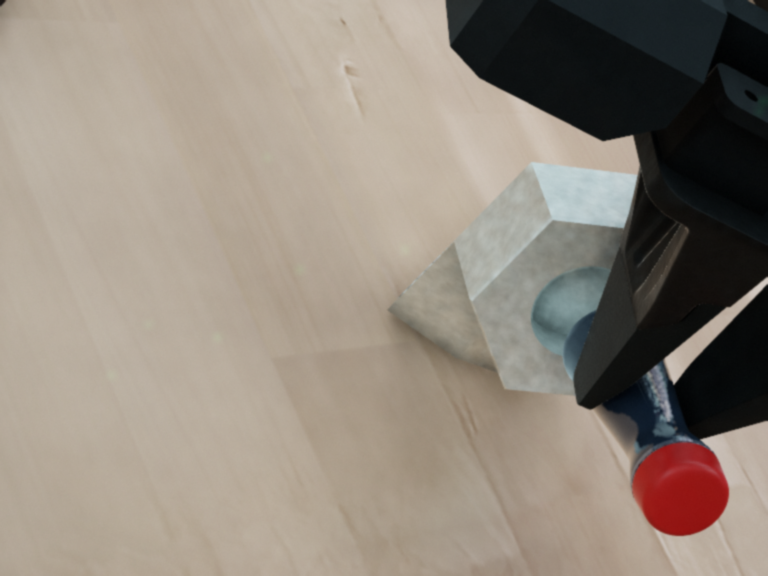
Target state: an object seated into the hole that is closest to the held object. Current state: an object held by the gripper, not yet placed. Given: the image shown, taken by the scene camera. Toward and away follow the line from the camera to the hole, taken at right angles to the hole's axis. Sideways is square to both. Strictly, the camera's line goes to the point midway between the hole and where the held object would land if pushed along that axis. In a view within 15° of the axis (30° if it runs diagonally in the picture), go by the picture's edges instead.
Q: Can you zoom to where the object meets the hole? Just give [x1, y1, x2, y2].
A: [300, 136, 740, 576]
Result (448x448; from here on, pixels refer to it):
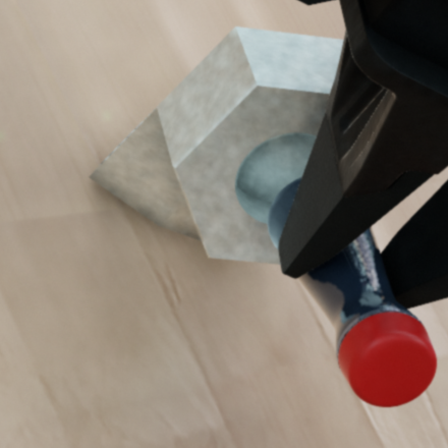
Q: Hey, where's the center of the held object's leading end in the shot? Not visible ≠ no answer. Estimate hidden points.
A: (314, 215)
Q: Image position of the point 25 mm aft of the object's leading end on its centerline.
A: (343, 272)
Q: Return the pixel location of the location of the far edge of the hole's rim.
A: (305, 221)
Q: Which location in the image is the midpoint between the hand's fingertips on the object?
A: (326, 288)
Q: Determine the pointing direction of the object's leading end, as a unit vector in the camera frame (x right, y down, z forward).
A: [-0.14, -0.46, 0.88]
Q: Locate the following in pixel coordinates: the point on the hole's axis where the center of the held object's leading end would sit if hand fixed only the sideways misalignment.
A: (295, 194)
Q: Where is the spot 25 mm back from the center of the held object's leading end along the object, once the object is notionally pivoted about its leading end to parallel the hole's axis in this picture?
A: (339, 280)
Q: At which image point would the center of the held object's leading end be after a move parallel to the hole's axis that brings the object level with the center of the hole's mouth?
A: (309, 201)
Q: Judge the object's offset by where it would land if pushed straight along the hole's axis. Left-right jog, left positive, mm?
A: 2 mm
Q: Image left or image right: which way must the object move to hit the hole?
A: Image left
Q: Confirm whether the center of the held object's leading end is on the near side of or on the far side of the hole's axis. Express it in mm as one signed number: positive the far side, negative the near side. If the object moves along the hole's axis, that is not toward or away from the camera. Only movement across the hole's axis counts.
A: 7
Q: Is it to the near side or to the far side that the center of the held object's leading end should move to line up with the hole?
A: Near side
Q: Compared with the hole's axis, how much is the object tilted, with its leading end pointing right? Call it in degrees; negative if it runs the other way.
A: -3
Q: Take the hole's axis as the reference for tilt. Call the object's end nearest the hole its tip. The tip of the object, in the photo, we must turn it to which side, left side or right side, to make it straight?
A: right
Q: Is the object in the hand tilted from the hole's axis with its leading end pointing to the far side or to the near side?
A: Far side
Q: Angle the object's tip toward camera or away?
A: toward
